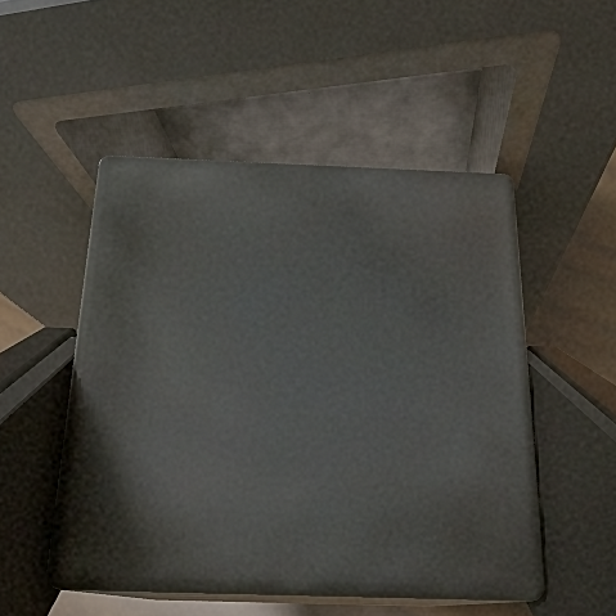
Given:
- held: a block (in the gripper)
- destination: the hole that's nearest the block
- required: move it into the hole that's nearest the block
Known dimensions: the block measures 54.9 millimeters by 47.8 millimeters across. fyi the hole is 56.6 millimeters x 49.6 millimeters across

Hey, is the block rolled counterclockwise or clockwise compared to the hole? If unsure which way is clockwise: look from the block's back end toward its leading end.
Clockwise
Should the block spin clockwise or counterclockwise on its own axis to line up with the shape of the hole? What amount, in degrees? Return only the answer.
Counterclockwise, 12°
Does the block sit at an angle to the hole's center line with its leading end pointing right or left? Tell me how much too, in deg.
Left, 1°
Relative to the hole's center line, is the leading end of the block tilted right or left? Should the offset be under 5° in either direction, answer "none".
none
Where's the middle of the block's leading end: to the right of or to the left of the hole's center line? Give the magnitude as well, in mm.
0 mm
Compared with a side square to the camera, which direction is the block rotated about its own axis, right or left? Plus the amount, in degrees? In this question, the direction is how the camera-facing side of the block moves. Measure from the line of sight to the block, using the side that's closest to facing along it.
Right, 1°
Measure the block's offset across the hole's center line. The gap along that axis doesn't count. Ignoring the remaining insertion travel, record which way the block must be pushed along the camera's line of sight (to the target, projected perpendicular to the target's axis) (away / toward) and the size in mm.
Toward, 7 mm
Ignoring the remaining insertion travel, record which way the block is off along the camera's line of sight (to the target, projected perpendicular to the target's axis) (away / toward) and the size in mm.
Away, 7 mm
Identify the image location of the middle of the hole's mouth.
(302,232)
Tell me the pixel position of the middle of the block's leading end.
(302,272)
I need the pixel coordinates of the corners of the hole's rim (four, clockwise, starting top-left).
(49,122), (519,62), (464,303), (193,316)
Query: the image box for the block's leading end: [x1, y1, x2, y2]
[96, 148, 516, 345]
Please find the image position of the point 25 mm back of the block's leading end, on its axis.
(299,407)
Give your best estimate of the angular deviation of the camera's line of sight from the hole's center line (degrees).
54°
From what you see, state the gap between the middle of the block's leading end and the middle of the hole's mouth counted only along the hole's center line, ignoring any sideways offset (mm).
3 mm
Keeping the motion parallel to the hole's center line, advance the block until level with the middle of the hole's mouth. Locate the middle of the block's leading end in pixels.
(303,257)
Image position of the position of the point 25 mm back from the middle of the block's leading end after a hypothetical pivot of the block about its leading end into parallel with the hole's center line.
(295,409)
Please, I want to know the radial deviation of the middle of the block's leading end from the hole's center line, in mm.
7 mm
